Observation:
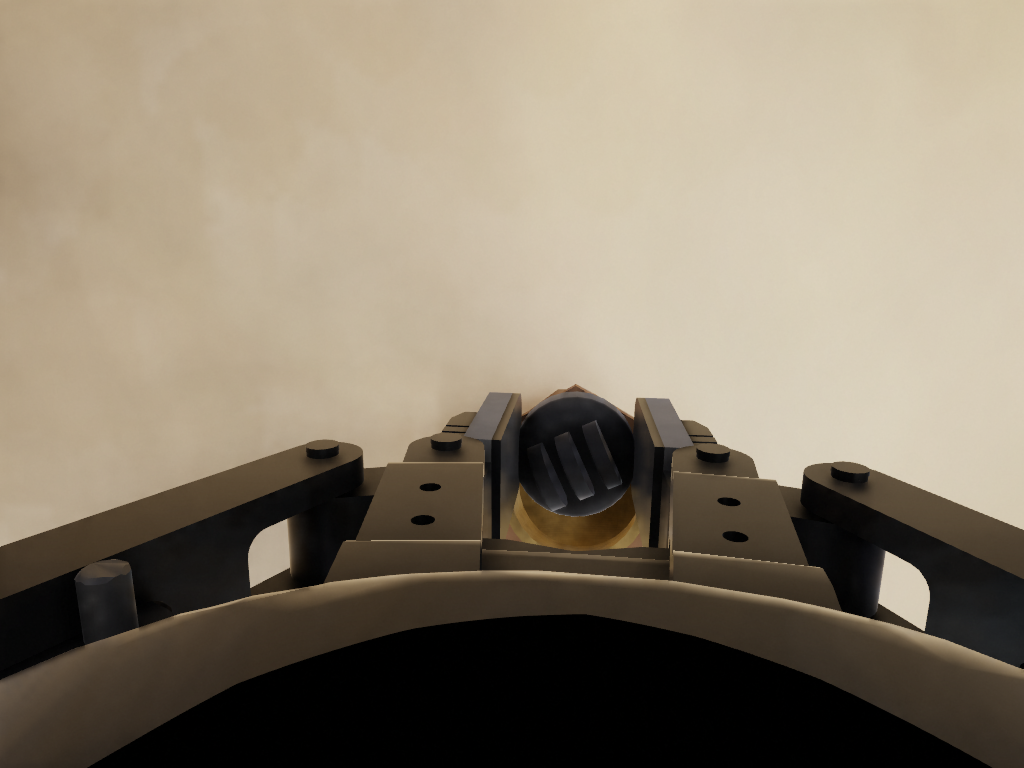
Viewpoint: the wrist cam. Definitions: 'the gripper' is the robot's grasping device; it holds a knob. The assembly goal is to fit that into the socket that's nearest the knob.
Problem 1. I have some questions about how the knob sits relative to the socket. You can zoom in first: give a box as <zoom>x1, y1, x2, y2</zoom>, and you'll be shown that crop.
<zoom>300, 310, 710, 720</zoom>
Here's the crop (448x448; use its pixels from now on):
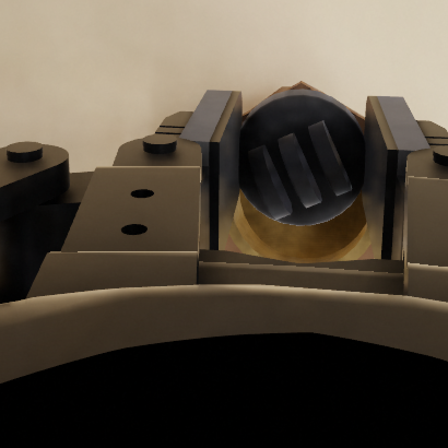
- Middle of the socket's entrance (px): [300, 196]
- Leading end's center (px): [300, 151]
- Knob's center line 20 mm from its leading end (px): [299, 179]
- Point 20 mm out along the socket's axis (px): [290, 207]

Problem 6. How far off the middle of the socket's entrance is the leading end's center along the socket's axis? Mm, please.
Hard to tell when looking along the axis: probably 0 to 12 mm. A look from the side would help.
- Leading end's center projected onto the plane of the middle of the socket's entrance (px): [302, 150]
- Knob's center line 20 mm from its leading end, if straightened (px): [290, 156]
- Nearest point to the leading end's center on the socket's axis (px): [298, 198]

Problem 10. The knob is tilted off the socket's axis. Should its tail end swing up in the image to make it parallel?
Yes

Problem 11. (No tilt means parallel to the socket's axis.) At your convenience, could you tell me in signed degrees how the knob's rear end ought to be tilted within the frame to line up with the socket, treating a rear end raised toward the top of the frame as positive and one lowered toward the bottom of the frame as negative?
+12°

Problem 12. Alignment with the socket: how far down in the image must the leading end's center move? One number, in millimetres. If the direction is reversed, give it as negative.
9.8

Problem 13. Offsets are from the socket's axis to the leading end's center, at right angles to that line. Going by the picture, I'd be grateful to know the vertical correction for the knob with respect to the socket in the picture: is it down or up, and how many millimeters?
Down, 9.8 mm

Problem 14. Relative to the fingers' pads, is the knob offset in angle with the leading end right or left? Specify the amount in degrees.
0 degrees

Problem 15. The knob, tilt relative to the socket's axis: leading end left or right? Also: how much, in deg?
Left, 5 degrees

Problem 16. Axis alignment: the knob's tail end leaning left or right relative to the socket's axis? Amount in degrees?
Right, 5 degrees
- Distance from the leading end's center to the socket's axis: 9.8 mm
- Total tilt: 13 degrees
